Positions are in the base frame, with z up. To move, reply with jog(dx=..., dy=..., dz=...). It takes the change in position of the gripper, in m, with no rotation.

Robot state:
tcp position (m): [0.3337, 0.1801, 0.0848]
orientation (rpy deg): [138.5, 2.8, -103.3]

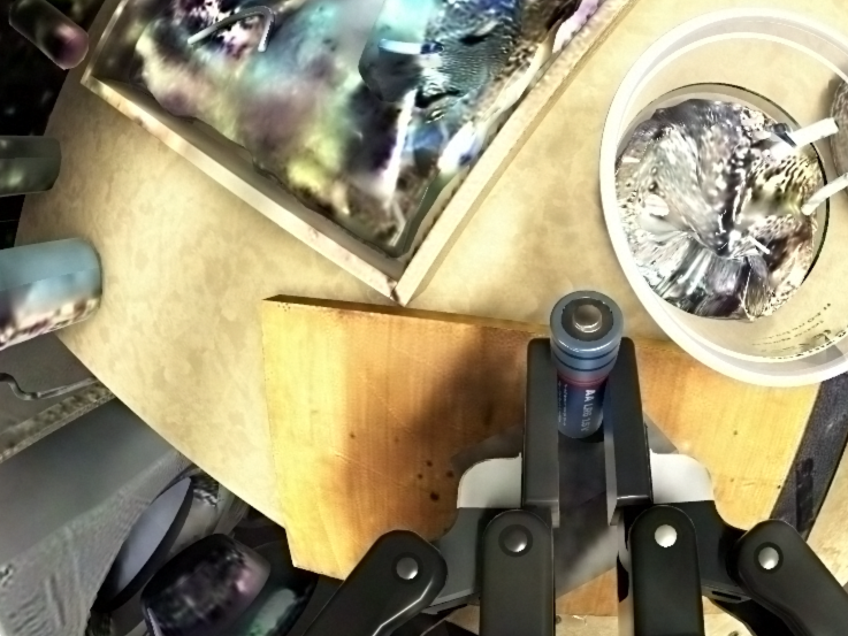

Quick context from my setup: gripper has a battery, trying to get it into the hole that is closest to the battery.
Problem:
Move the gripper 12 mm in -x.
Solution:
jog(dx=-0.0120, dy=0.0000, dz=0.0000)
